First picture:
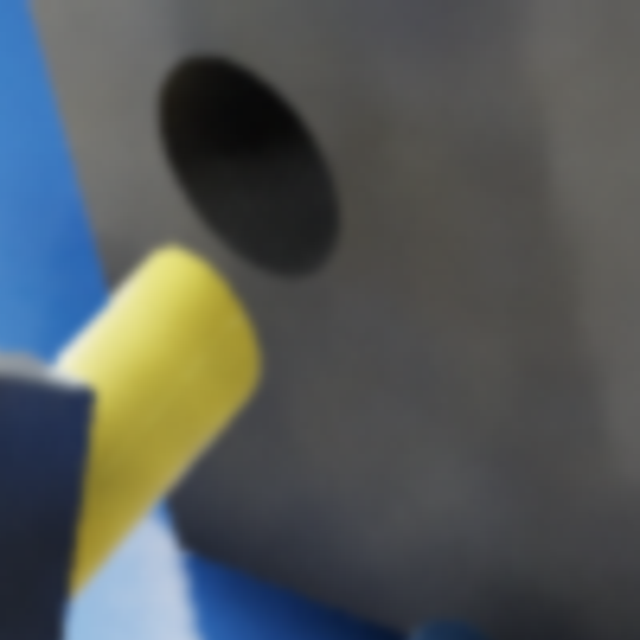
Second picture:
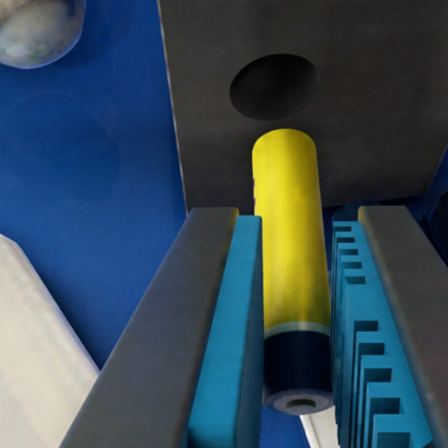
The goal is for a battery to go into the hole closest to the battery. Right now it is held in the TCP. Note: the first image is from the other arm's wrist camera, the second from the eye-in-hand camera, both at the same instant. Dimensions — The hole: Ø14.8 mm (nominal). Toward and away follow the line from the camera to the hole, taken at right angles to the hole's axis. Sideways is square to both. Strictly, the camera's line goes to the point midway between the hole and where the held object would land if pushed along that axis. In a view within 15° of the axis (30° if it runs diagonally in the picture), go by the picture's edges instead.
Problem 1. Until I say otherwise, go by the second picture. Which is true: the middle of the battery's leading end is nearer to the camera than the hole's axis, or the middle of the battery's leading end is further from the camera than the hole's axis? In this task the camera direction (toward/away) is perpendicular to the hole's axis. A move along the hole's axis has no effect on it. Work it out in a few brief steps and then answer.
The second picture: leading end at (283, 149), hole at (274, 89)
The first picture: leading end at (205, 321), hole at (249, 170)
Let g be the gap along the axis, d the offset away from the second picture's camera, and s the offset to the right in the second picture
s ≈ -0.6 mm
In the second picture it looks 9.3 mm out along the axis: 0.74 g + 0.67 d = 9.3
In the first picture it looks 2.7 mm across the axis (right is positive): 0.77 d + 0.63 s = 2.7
Solving: g = 8.9 mm, d = 4.0 mm
Final answer: further

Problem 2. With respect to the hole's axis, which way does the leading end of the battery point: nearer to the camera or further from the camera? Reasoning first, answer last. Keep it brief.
If it were straight, the battery would be seen about 53° from end-on
It's seen about 49° from end-on
Its rear end leans 53 - 49 = 4° nearer to the camera, so its leading end points further from the camera
Final answer: further

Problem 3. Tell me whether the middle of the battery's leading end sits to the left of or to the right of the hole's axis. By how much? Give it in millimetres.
0.6 mm left

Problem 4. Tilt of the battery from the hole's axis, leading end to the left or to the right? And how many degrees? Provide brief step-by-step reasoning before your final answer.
Leading end at (283, 149)
30 mm back along its center line: (294, 313)
If it were straight, that would be at (319, 316)
The difference has a component of 23.2 px to the left
At about 7.04 px/mm, that's 23.2 / 7.04 = 3.3 mm
Its rear end leans asin(3.3 / 30) = 6° that way, so its leading end points to the right
Final answer: 6° right

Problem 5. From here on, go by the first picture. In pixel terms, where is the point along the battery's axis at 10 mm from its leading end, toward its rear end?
(125, 414)

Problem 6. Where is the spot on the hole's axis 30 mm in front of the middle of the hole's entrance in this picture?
(48, 494)

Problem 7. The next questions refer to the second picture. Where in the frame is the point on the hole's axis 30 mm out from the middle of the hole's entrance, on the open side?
(309, 249)

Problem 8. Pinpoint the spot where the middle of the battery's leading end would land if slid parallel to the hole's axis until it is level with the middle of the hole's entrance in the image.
(274, 106)

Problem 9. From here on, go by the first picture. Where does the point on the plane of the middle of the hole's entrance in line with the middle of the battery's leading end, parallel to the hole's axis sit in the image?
(263, 229)
